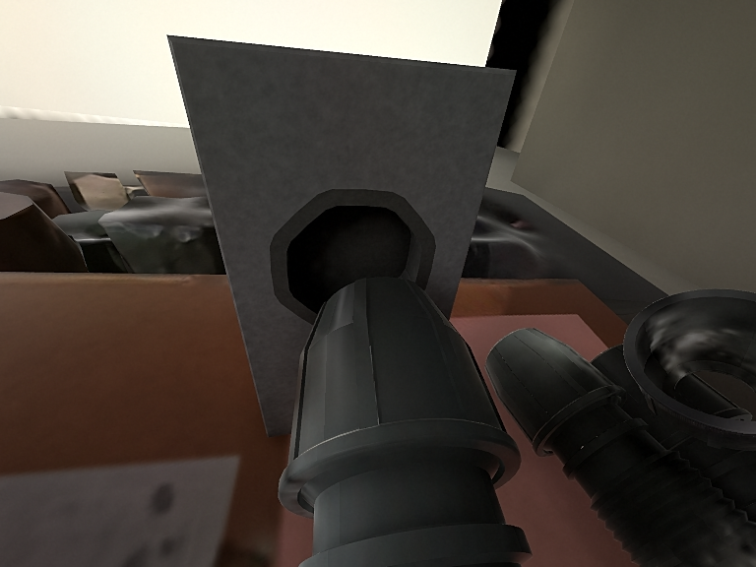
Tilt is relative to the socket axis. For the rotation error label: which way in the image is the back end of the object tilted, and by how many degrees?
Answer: Left, 7°

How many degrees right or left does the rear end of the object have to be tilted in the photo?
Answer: 7° right.

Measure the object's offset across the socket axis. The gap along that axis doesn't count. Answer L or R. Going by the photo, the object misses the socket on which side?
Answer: R

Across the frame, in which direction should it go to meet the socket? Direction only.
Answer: left

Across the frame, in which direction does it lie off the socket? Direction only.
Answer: right

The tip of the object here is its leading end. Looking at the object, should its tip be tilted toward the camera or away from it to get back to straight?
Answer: away

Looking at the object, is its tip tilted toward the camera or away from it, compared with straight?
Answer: toward

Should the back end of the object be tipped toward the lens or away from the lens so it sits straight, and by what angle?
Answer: Toward the lens, 4°

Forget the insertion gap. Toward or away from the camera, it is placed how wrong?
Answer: Too far away from the camera

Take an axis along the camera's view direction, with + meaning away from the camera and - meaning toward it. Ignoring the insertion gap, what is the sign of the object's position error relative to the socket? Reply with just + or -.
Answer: +
